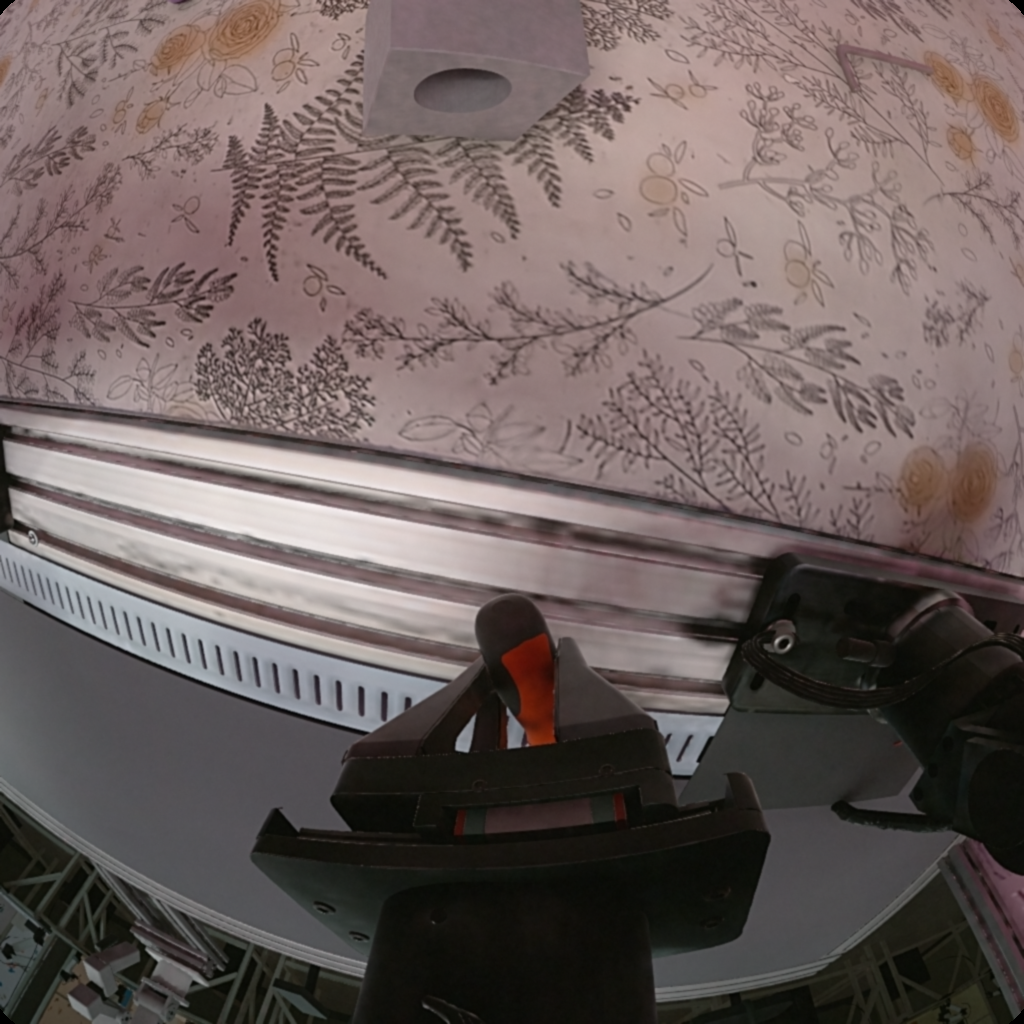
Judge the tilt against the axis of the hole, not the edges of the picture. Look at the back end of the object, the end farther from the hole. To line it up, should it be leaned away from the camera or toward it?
Toward it

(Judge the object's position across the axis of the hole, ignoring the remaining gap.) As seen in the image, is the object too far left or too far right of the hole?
Too far right

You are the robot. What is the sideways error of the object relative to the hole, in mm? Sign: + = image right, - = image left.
+2 mm

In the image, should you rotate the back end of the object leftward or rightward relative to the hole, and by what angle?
Leftward, 12.6°
